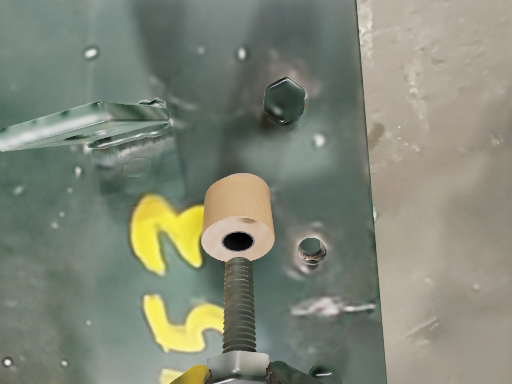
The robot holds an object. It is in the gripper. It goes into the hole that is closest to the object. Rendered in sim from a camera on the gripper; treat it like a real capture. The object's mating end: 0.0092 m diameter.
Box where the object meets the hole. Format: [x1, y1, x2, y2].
[130, 170, 340, 380]
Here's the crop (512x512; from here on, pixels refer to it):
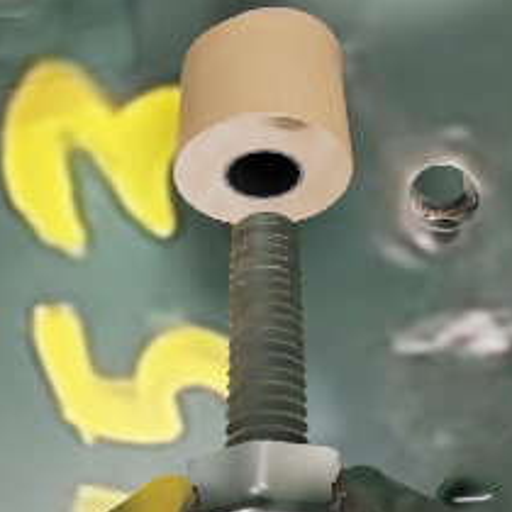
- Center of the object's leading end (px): [265, 228]
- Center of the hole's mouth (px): [263, 175]
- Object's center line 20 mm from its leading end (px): [266, 375]
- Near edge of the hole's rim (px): [263, 151]
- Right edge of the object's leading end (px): [299, 227]
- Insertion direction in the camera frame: [-0.06, -0.68, 0.73]
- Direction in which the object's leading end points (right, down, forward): [-0.05, -0.69, 0.72]
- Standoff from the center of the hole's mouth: 11.5 mm
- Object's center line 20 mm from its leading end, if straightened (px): [267, 374]
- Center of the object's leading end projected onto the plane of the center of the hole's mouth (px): [264, 161]

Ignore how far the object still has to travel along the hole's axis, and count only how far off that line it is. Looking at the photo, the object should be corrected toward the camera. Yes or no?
No

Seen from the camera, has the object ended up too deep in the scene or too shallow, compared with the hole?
Too shallow

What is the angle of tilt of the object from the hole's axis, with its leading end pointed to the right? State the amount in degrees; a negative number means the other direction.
1
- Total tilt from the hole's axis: 1 degree
